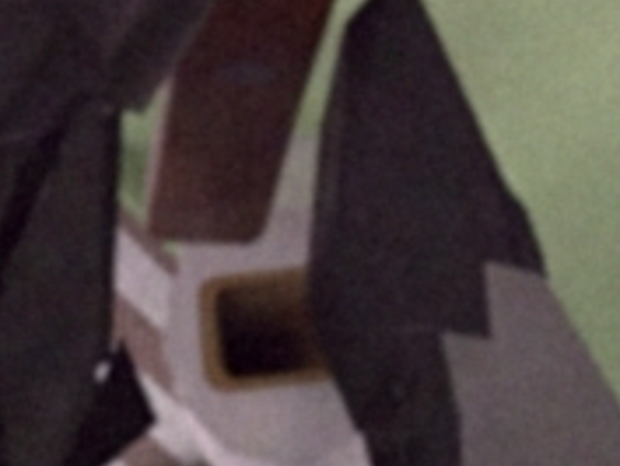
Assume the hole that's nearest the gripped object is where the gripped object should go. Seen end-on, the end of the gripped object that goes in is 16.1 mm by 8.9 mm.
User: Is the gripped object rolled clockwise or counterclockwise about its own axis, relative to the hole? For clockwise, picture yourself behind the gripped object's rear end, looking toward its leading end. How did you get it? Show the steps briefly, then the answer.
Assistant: Across its leading end, its midline runs from (154, 213) to (253, 217)
Matched to the hole, that would run from (154, 218) to (253, 211)
So it's rolled about 6° clockwise
Final answer: clockwise

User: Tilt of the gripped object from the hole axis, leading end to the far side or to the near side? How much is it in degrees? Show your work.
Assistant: If it were straight, the gripped object would be seen about 19° from end-on
It's seen about 16° from end-on
Its rear end leans 19 - 16 = 3° to the near side, so its leading end points to the far side
Final answer: far side, 3 degrees

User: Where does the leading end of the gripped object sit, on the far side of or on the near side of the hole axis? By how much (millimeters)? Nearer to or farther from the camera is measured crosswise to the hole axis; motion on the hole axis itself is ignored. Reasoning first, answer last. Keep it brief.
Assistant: Leading end at (204, 215), hole at (283, 325)
Gap along the axis ≈ 28.4 mm
Pushed straight in, it lands at (216, 278)
Its miss has a component of 57.2 px to the far side
Scale that way ≈ 7.09 px/mm
Offset = 57.2 / 7.09 = 8.1 mm
Final answer: far side, 8.1 mm

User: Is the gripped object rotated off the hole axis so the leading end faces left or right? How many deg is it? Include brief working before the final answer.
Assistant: Leading end at (204, 215)
50 mm back along its center line: (234, 73)
If it were straight, that would be at (171, 52)
The difference has a component of 59.6 px right
At about 9.63 px/mm, that's 59.6 / 9.63 = 6.2 mm
Its rear end leans asin(6.2 / 50) = 7° that way, so its leading end points left
Final answer: left, 7 degrees

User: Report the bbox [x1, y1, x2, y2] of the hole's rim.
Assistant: [211, 271, 358, 382]
